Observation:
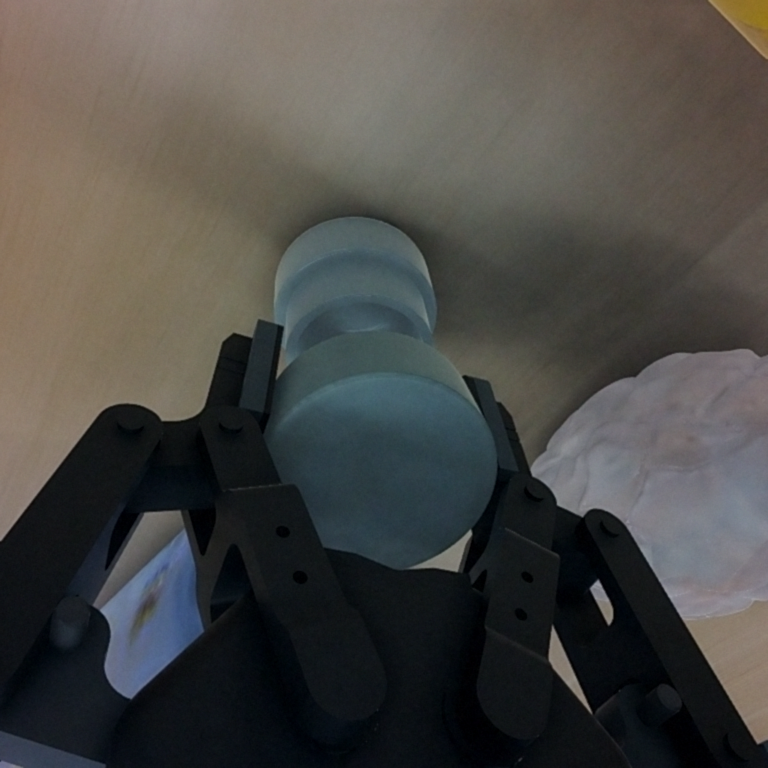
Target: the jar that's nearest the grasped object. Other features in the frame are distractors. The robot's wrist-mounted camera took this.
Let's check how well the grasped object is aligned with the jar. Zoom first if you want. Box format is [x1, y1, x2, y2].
[160, 230, 530, 600]
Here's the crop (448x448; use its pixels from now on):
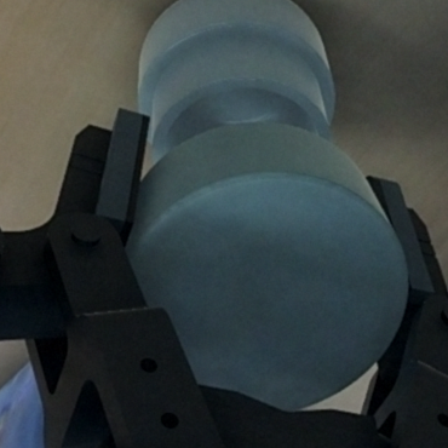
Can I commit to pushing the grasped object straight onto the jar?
Not yet. Swing the grasped object's tail end 3° to the left and 14° away from the viewer, pivoting on its leading end. Shift the grasped object 5 mm away from the viewer. Then guide it straight on.
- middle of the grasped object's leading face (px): (252, 241)
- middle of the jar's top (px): (242, 153)
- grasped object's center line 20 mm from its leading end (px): (264, 296)
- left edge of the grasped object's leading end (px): (123, 259)
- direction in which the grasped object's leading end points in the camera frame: [-0.13, -0.45, 0.88]
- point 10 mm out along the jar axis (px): (245, 179)
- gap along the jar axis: 36 mm
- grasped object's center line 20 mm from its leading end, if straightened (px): (260, 316)
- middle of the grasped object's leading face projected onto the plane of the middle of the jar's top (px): (240, 135)
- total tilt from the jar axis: 14°
